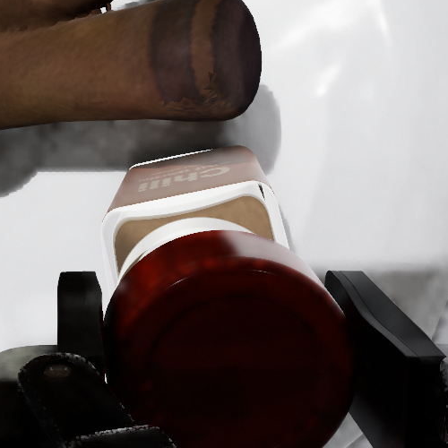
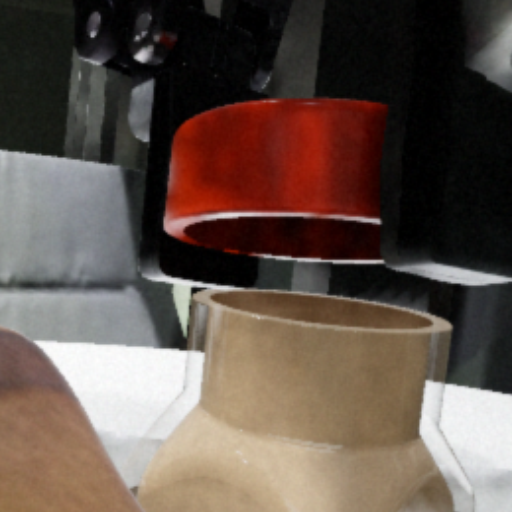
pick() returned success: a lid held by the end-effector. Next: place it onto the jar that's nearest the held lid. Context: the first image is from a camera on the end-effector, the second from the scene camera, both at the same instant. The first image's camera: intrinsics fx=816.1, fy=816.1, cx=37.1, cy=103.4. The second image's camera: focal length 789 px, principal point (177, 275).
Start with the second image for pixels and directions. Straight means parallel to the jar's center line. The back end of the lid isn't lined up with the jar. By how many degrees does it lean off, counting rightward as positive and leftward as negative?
-2°

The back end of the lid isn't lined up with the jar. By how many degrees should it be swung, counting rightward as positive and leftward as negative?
+2°

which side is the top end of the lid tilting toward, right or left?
left

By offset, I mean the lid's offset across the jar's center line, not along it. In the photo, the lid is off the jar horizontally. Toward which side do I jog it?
The right side

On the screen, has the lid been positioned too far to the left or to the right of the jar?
It has been positioned too far to the left.

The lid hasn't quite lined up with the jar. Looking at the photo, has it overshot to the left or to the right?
It has overshot to the left.

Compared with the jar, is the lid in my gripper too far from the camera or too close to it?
It's too far from the camera.

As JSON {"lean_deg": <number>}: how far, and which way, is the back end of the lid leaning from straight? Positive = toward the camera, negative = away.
{"lean_deg": -12}
